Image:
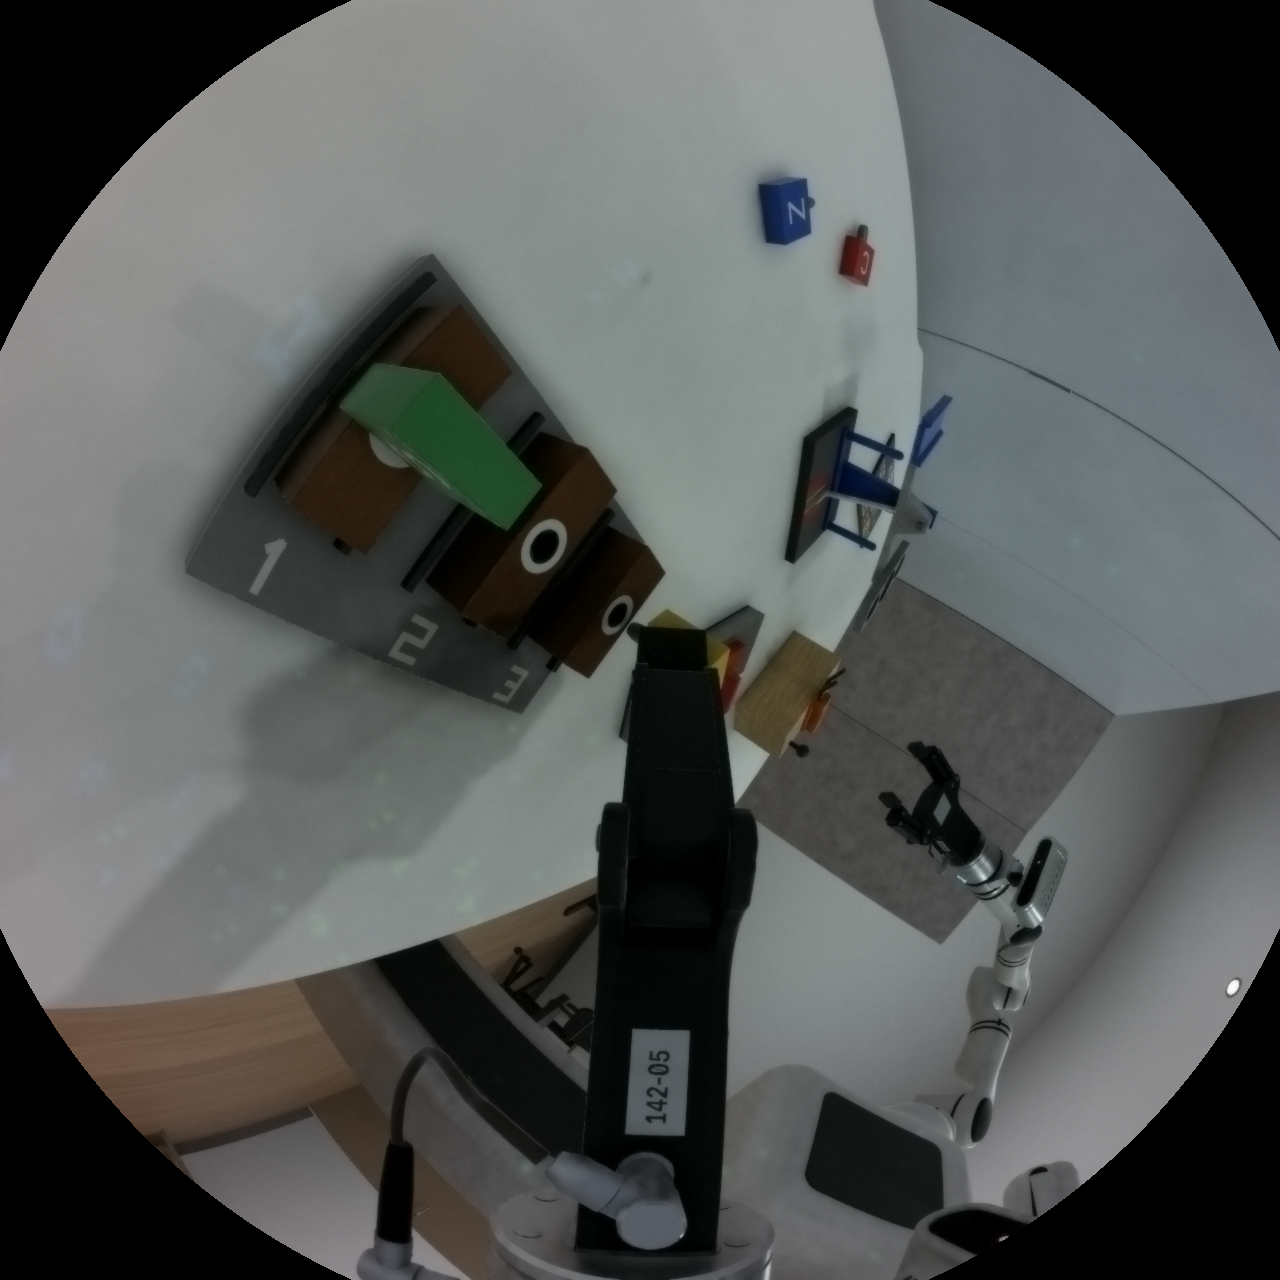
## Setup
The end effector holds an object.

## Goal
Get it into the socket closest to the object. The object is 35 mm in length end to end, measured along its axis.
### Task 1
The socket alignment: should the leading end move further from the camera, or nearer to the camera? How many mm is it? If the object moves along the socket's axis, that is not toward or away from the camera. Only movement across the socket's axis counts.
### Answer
8 mm nearer

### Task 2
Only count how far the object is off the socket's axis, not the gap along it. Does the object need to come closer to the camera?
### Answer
Yes.

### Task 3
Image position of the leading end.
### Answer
[630, 627]

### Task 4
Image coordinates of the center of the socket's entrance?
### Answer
[617, 615]

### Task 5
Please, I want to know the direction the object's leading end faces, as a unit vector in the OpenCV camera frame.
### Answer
[-0.73, -0.50, 0.46]

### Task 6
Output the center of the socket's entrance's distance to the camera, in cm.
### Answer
15.3 cm

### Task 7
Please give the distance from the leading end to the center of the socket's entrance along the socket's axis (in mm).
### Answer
2

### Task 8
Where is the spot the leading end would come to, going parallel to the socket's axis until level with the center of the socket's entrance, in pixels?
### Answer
[627, 625]
